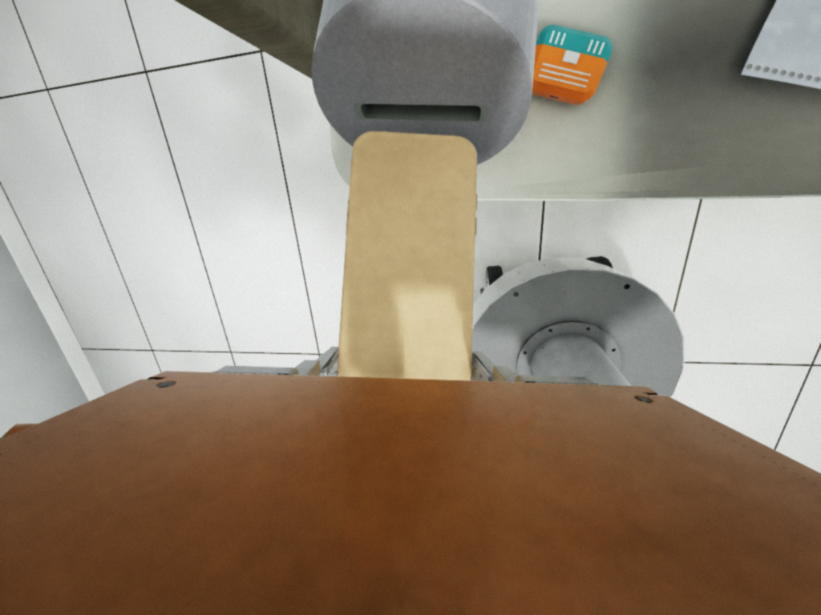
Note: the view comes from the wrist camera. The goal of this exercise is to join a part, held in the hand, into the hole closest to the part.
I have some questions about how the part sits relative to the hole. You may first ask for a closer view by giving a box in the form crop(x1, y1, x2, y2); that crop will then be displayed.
crop(240, 40, 640, 440)
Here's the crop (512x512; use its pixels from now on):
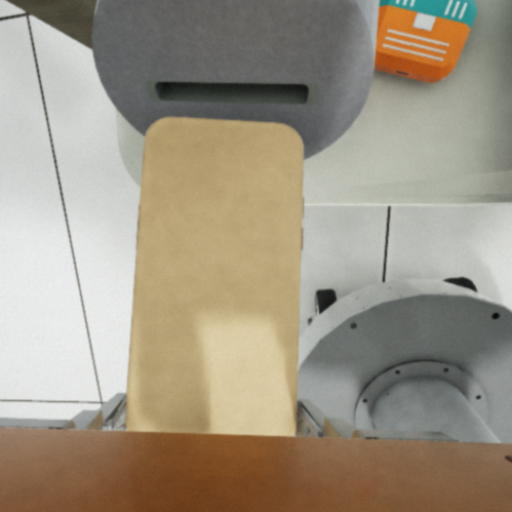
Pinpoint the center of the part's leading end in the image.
(225, 124)
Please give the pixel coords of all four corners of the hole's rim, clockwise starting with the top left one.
(153, 81), (309, 84), (306, 103), (159, 100)
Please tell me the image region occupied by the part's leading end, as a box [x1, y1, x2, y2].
[160, 113, 288, 134]
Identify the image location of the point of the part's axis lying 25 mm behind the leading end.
(222, 174)
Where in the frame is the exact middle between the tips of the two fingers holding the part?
(212, 413)
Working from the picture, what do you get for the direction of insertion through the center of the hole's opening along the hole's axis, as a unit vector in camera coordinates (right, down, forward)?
[0.12, -0.98, 0.14]
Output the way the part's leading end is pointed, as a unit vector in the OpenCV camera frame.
[0.05, -0.99, 0.10]
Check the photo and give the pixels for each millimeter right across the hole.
2.0
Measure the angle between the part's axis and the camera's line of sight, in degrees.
55
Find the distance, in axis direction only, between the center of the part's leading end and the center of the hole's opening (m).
0.0207
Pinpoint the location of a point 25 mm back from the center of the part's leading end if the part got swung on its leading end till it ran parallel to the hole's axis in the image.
(218, 172)
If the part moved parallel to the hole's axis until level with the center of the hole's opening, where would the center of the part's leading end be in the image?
(230, 85)
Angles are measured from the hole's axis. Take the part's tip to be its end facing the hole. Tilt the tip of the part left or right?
Right
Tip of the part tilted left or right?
Left
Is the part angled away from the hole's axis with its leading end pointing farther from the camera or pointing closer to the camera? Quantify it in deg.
2° closer
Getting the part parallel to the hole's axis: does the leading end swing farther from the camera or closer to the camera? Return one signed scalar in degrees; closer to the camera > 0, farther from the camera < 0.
-2
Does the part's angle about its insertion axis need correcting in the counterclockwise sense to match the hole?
Yes.
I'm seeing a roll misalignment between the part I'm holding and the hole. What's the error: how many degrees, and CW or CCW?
8° CW
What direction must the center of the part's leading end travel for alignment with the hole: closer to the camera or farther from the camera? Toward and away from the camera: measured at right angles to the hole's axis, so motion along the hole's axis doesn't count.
farther
